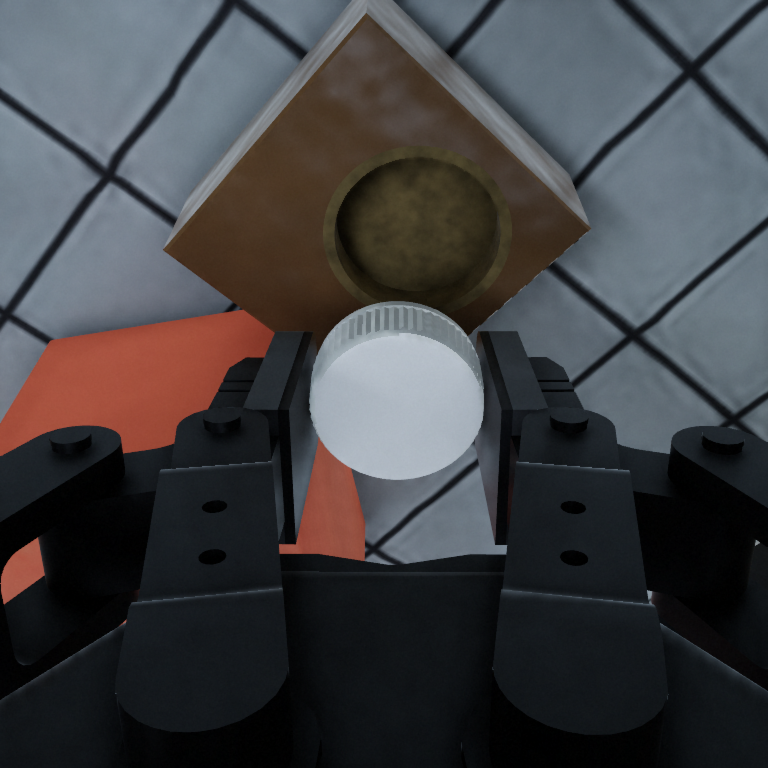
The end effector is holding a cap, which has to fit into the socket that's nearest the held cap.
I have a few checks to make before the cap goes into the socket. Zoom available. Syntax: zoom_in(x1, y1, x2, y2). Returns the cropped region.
zoom_in(210, 130, 650, 570)
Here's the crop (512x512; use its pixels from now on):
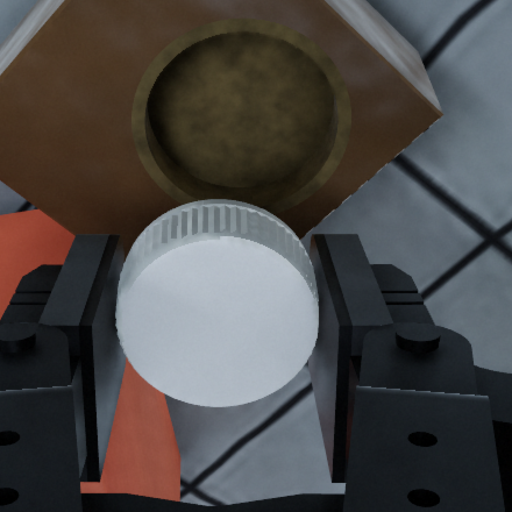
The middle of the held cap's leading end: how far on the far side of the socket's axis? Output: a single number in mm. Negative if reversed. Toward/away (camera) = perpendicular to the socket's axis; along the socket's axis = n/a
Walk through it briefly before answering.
Leading end at x=217, y=286, socket at x=241, y=124
Gap along the axis ≈ 21.1 mm
Pushed straight in, it lands at x=217, y=215
Its miss has a component of 89.8 px to the far side
Scale that way ≈ 5.41 px/mm
Offset = 89.8 / 5.41 = 16.6 mm
Final answer: 16.6
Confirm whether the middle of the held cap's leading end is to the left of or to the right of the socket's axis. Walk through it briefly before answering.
Leading end at x=217, y=286, socket at x=241, y=124
Gap along the axis ≈ 21.1 mm
Pushed straight in, it lands at x=217, y=215
Its miss has a component of 24.8 px left
Scale that way ≈ 6.1 px/mm
Offset = 24.8 / 6.1 = 4.1 mm
Final answer: Left
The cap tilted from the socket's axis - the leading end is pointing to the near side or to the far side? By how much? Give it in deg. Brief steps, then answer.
If it were straight, the cap would be seen about 34° from end-on
It's seen about 28° from end-on
Its tail end leans 34 - 28 = 6° to the near side, so its leading end points to the far side
Final answer: Far side, 6°
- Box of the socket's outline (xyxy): [145, 32, 338, 208]
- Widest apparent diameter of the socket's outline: 193 px
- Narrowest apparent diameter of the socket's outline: 176 px
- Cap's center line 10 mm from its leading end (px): x=217, y=319
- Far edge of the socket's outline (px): x=241, y=208
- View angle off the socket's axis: 26°
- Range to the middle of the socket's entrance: 16.9 cm
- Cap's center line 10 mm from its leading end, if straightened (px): x=217, y=325
